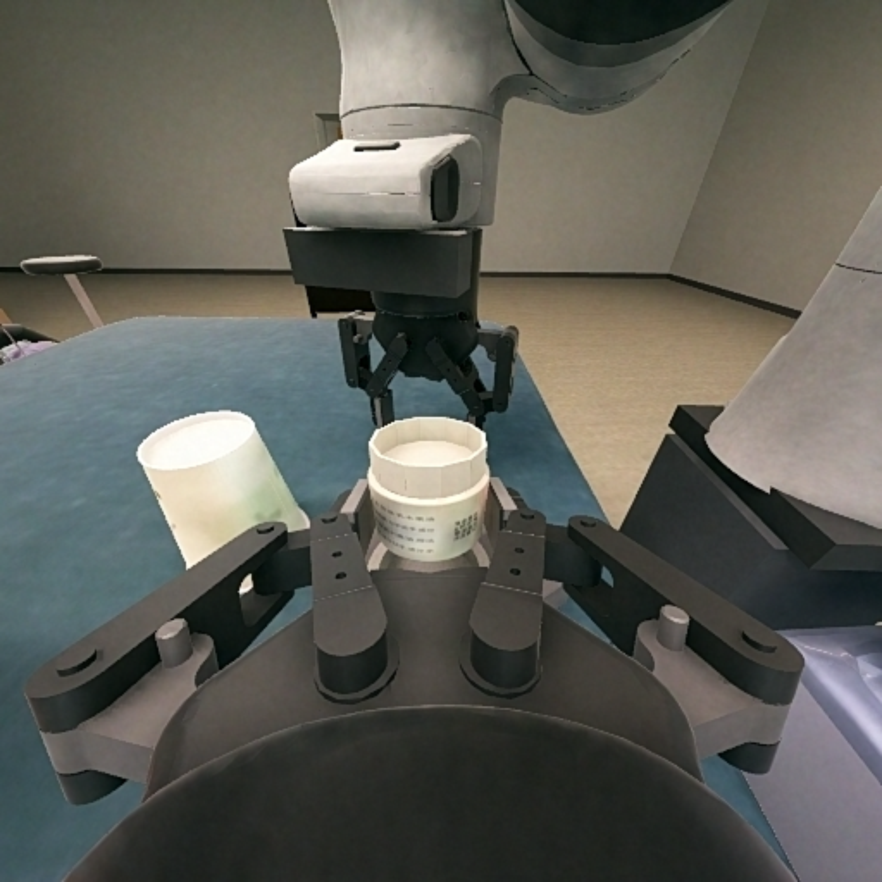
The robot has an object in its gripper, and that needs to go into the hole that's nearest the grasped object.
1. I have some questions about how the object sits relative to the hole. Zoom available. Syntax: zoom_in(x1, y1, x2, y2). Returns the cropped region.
zoom_in(220, 370, 550, 700)
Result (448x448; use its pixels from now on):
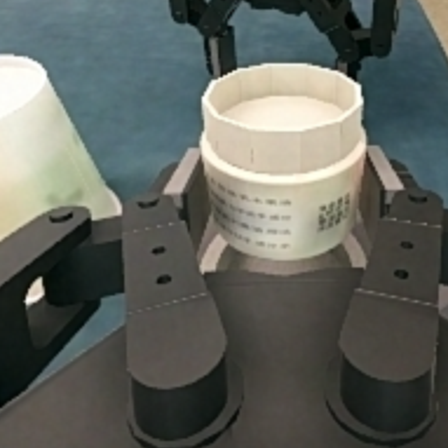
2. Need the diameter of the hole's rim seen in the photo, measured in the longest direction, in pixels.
139
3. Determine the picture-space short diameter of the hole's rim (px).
125
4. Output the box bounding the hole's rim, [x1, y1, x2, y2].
[214, 216, 353, 342]
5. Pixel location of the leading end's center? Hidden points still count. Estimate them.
(285, 209)
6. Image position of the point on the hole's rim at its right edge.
(352, 269)
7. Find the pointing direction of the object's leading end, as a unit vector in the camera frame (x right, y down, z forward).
[0.00, 0.90, 0.43]
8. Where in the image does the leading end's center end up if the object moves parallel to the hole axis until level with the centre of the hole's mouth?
(285, 271)
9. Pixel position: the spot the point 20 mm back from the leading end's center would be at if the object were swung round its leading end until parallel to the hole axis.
(284, 166)
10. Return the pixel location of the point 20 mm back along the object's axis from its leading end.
(284, 159)
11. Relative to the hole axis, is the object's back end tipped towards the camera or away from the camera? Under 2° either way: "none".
Away
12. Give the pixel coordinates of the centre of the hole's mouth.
(284, 271)
